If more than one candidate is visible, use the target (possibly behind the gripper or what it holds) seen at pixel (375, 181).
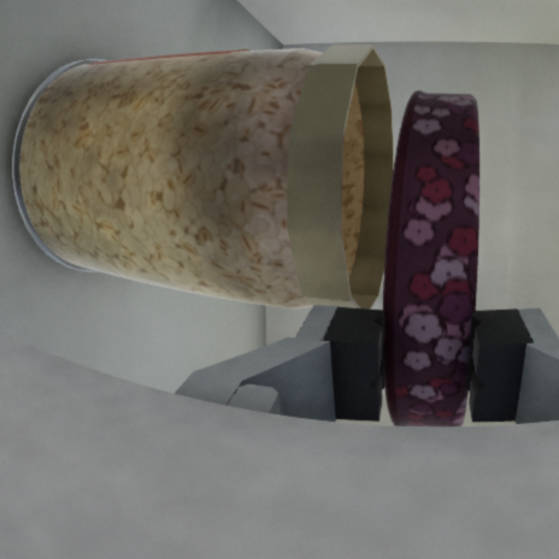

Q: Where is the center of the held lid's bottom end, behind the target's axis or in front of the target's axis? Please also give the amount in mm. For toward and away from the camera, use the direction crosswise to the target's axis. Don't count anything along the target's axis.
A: In front, 15.8 mm
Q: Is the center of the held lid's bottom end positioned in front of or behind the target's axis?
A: In front
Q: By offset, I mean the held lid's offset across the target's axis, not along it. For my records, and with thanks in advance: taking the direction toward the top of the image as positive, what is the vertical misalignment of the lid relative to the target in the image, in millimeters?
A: -25.4 mm
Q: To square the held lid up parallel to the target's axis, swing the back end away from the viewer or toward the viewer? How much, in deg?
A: 0°
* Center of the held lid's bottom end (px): (410, 259)
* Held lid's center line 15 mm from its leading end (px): (459, 261)
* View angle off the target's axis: 79°
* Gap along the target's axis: 15.1 mm
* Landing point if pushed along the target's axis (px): (362, 256)
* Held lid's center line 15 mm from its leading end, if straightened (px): (459, 261)
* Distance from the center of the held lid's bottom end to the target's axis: 29.9 mm
